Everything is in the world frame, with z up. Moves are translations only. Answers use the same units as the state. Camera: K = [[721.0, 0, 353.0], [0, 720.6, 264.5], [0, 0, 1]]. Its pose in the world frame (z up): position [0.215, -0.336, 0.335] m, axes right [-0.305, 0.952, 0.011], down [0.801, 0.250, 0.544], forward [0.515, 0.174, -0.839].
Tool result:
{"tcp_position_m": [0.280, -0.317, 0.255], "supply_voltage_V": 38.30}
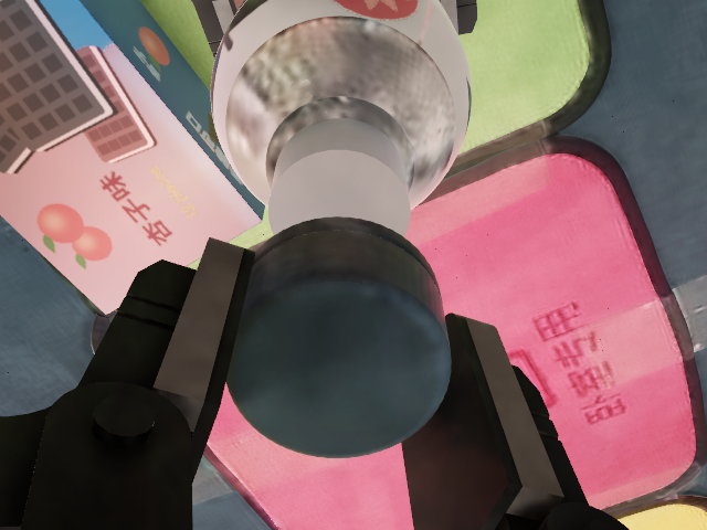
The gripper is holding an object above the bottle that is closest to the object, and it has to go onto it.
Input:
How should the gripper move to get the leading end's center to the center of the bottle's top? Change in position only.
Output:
[0.000, 0.000, -0.030]

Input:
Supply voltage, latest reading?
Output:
38.30 V
